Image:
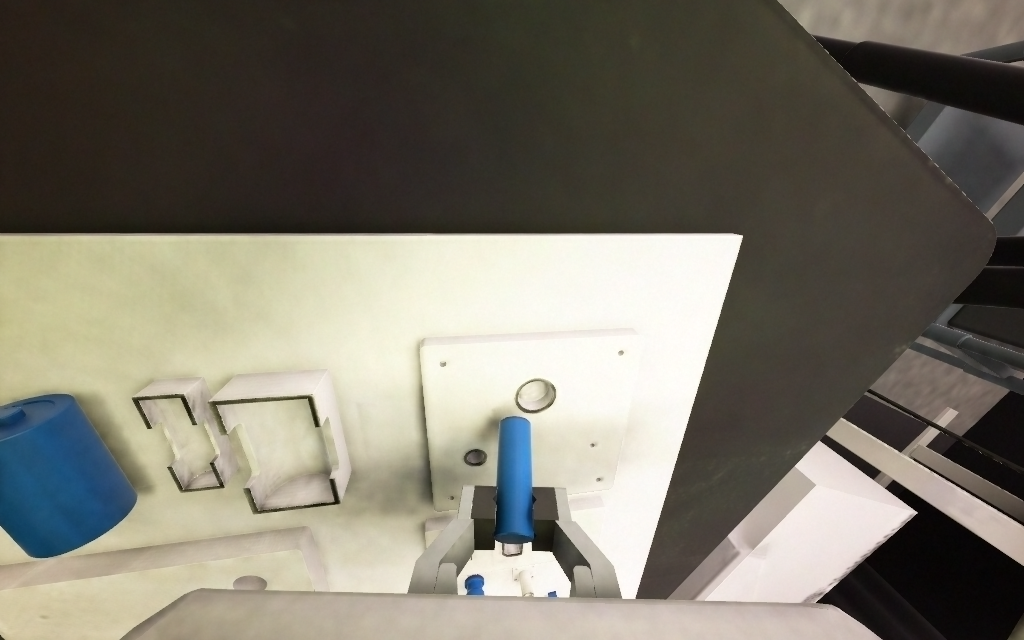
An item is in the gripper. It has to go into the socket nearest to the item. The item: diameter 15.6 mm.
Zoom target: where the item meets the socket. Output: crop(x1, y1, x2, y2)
crop(360, 360, 620, 620)
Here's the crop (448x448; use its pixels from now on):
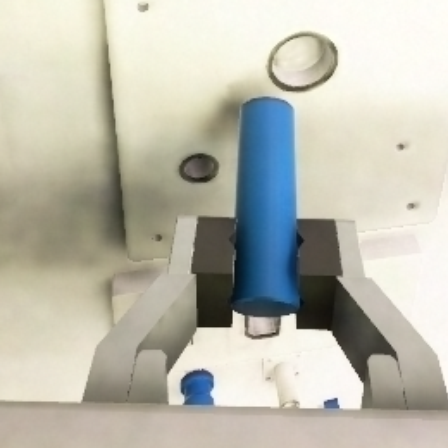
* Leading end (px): [267, 109]
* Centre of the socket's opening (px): [302, 62]
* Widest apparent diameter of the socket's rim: 62 px
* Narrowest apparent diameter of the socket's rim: 49 px
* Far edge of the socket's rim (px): [309, 85]
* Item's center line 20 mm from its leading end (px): [266, 179]
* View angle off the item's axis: 61 degrees
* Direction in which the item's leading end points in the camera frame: [0.02, -0.69, 0.72]
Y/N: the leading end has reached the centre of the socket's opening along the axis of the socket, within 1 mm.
No
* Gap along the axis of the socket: 11.0 mm
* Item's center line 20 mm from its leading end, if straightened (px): [280, 162]
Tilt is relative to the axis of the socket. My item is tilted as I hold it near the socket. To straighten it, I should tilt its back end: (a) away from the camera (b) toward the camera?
b
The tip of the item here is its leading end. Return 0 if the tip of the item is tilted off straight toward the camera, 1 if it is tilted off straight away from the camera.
0
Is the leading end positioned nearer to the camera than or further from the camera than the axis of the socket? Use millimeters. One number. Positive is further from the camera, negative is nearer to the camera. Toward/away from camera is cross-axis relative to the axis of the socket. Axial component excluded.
3.3
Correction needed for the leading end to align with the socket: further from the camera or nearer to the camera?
Nearer
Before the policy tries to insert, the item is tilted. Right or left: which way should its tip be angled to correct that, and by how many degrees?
Left, 15 degrees
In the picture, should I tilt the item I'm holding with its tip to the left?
Yes
